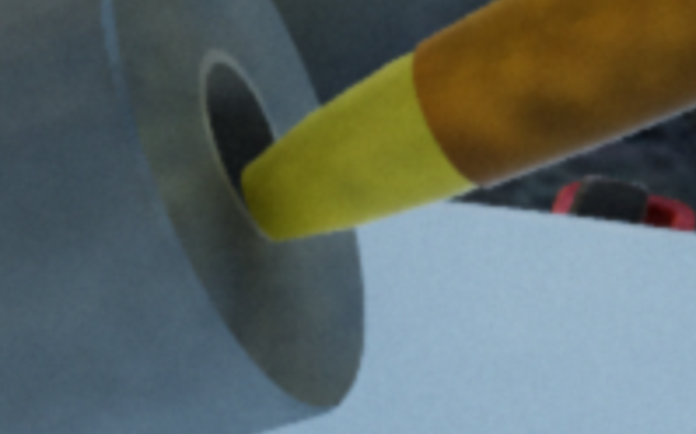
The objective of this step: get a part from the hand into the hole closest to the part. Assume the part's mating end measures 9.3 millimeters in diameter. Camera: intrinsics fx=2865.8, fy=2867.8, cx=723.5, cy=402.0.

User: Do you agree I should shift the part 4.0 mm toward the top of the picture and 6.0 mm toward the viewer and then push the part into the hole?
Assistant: No. That move goes the wrong way. Swing the part's back end 6° toward the bottom of the picture and 5° away from the viewer, pivoting on its leading end. Shift the part 4.0 mm toward the top of the picture and 6.0 mm away from the viewer. Then guide it straight in.
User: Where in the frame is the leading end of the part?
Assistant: (258, 206)
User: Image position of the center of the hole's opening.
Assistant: (247, 146)
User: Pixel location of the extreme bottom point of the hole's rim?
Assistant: (276, 229)
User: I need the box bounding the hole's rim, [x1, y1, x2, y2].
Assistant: [205, 62, 286, 229]
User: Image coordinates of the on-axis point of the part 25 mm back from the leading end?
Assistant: (594, 49)
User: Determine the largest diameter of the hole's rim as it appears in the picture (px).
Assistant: 176 px
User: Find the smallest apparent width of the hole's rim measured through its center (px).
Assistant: 57 px
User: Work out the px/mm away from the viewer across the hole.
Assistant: 5.0
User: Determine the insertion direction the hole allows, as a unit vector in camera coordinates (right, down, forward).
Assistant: [-0.94, 0.29, 0.20]
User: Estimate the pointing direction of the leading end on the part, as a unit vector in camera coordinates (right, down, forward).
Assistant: [-0.88, 0.37, 0.30]
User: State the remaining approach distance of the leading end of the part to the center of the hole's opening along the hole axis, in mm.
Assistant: 1.4 mm
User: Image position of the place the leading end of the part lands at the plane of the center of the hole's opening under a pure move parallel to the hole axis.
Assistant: (238, 213)
